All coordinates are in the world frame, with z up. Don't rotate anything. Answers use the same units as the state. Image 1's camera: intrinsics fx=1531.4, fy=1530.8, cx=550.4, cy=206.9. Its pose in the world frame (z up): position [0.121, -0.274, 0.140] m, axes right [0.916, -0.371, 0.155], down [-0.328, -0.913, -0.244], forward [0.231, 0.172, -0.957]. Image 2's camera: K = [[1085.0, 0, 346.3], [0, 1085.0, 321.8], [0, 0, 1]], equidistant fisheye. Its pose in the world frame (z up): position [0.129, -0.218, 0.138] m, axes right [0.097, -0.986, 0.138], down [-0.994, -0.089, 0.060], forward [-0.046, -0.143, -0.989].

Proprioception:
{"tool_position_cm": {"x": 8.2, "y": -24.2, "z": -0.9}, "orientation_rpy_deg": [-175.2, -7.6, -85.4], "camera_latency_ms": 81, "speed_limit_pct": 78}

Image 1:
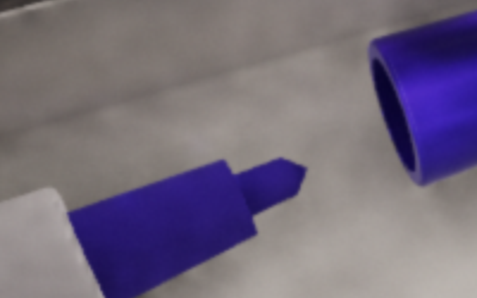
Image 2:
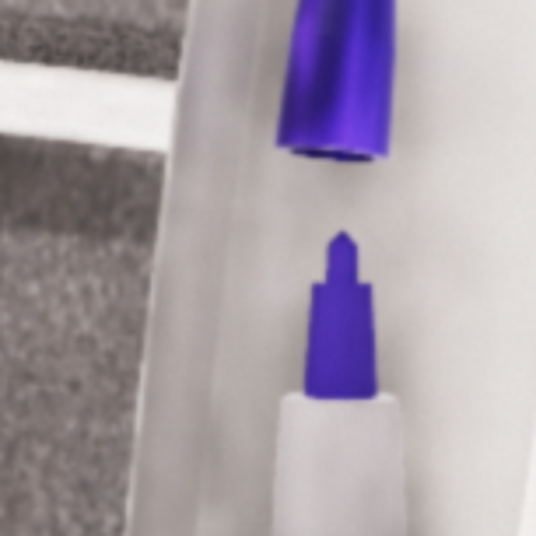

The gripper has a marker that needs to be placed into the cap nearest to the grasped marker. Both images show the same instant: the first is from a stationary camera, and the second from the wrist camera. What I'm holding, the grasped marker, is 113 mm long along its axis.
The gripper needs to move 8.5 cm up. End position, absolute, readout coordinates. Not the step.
{"x": 8.2, "y": -24.2, "z": 7.6}
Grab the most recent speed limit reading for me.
78%
